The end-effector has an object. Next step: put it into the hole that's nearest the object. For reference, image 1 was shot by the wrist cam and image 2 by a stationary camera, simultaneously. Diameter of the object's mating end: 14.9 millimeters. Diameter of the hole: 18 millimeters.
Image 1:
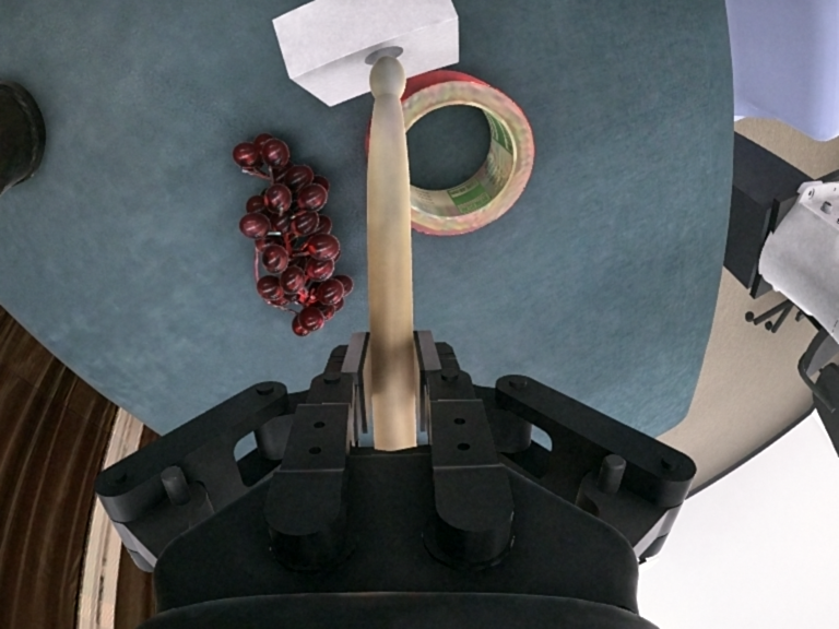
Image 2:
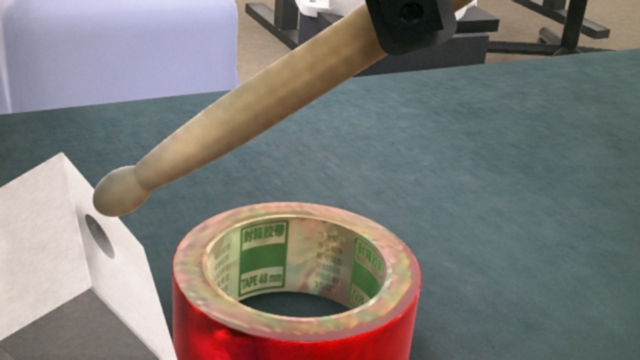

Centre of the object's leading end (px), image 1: (387, 57)
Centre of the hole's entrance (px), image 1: (384, 55)
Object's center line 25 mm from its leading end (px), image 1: (387, 107)
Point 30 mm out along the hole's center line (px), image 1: (404, 114)
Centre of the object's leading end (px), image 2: (97, 207)
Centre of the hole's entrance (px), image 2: (100, 236)
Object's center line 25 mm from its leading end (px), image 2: (153, 172)
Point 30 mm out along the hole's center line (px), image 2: (175, 192)
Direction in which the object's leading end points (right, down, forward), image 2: [-0.82, 0.48, 0.33]
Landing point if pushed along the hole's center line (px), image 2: (83, 215)
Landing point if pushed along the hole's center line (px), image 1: (383, 46)
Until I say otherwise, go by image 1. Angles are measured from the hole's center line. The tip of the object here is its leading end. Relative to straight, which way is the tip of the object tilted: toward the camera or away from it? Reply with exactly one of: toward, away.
away
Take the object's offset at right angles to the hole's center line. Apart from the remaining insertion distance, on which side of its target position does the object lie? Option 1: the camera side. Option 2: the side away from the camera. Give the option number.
1
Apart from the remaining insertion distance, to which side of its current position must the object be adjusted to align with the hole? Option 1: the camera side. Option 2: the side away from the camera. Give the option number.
2
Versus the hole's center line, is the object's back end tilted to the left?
Yes
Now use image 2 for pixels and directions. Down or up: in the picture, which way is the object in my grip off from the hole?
up
